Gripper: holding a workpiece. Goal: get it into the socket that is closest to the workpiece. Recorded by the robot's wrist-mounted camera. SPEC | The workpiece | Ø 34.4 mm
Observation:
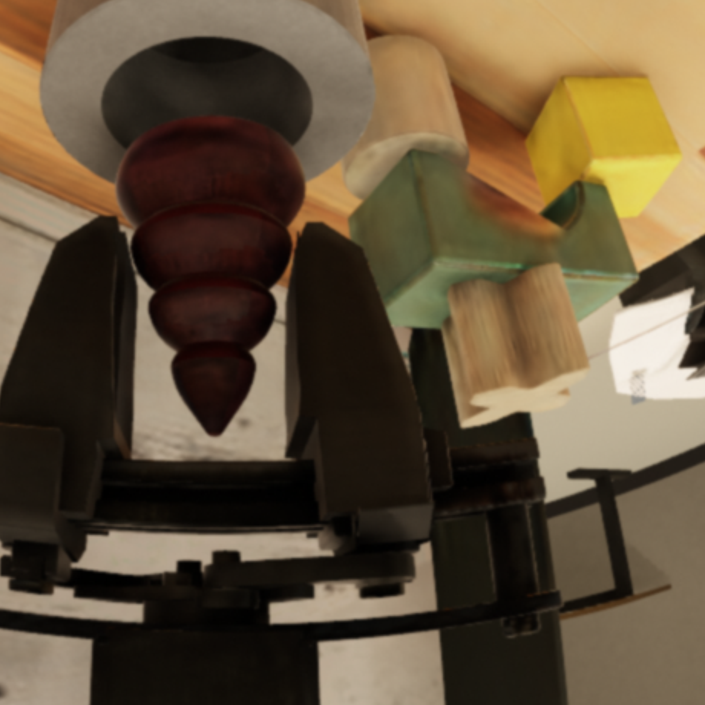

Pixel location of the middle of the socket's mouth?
(206, 112)
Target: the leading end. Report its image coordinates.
(210, 156)
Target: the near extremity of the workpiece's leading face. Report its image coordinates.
(210, 108)
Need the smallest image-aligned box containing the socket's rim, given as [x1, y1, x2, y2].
[101, 36, 312, 174]
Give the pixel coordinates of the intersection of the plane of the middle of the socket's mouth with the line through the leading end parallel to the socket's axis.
(210, 137)
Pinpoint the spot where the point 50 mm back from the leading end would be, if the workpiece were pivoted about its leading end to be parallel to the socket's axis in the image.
(209, 415)
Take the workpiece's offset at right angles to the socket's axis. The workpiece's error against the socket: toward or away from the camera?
Away
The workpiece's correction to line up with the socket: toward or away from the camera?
Toward
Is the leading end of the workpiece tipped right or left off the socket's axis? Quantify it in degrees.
left, 1°
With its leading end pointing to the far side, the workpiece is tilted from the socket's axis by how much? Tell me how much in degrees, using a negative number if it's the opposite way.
-4
